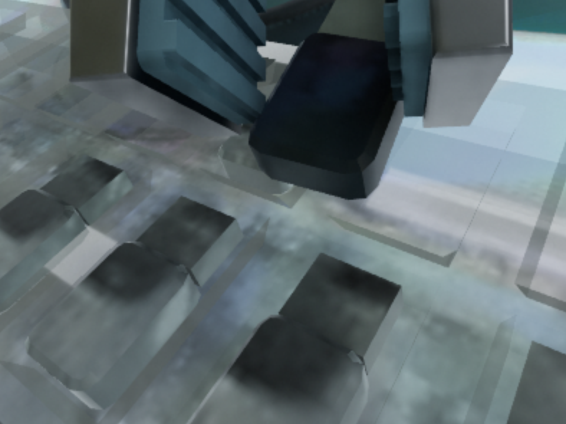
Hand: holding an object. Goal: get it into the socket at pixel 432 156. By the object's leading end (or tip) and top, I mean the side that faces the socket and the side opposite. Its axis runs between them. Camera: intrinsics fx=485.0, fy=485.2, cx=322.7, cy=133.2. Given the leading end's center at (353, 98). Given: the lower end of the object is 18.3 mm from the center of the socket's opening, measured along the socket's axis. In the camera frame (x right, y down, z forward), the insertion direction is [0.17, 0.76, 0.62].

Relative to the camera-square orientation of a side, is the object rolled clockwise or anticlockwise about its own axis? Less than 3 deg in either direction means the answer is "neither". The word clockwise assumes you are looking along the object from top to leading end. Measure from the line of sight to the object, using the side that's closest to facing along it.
Clockwise

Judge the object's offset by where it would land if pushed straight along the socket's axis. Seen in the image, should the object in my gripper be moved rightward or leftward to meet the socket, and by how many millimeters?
Rightward, 10 mm

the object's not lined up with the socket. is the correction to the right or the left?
to the right

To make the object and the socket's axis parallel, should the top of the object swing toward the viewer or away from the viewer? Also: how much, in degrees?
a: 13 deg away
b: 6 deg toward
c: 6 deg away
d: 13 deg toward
a

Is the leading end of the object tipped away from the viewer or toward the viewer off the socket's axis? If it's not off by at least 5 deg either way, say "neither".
Away

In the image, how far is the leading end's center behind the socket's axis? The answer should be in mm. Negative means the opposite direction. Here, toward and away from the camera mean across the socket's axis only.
-8

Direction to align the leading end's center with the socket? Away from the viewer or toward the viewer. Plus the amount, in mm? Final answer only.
8 mm away
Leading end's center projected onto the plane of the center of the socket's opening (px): (369, 196)
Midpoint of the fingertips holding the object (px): (308, 67)
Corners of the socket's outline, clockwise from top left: (419, 86), (526, 106), (452, 260), (325, 213)

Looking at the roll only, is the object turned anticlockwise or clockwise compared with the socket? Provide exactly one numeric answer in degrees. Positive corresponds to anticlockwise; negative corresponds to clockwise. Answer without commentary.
8
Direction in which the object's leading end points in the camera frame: [0.15, 0.60, 0.79]
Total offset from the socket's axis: 13 mm
